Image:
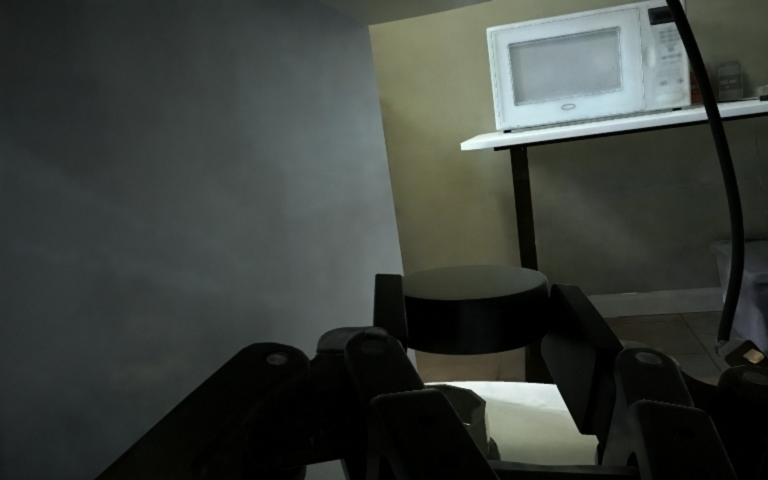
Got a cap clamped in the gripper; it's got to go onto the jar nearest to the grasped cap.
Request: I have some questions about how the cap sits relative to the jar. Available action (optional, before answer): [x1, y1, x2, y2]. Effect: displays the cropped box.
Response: [260, 20, 720, 480]
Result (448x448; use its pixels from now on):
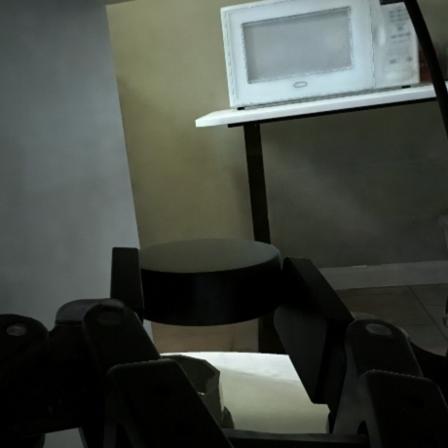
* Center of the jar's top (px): (156, 381)
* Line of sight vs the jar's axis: 65°
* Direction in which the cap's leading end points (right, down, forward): [0.08, 0.98, 0.15]
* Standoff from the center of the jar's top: 23.3 mm
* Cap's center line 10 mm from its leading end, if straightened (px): (199, 268)
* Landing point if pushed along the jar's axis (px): (212, 376)
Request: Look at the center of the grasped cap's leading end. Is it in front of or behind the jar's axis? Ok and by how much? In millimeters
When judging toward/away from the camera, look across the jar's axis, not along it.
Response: 0.8 mm in front
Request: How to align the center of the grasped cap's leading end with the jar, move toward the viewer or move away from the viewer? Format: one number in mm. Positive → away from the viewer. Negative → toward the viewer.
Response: +0.8
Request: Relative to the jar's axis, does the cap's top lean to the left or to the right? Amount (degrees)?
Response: 3° right
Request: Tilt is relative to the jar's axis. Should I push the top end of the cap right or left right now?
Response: Left
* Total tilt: 3°
